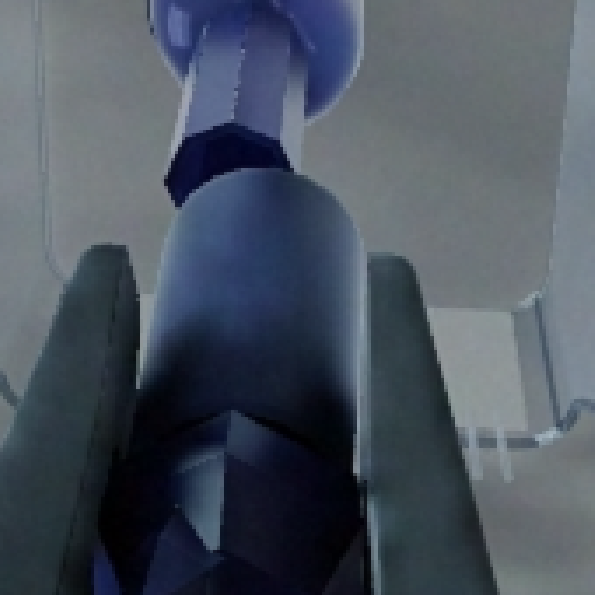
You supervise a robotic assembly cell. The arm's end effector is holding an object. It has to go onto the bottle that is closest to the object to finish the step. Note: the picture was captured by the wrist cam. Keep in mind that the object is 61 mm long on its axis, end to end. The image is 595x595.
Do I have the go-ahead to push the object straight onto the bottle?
Not yet. Shift the object 4.8 mm to the left and 4.9 mm further from the camera. Then guide it straight on.
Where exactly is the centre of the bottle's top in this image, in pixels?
(231, 183)
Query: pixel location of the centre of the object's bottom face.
(264, 255)
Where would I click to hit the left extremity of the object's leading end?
(165, 240)
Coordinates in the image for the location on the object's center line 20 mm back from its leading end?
(252, 363)
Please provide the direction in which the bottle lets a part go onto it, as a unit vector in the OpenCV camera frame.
[0.07, -0.40, 0.92]
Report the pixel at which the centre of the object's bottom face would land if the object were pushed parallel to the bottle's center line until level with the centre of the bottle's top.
(277, 152)
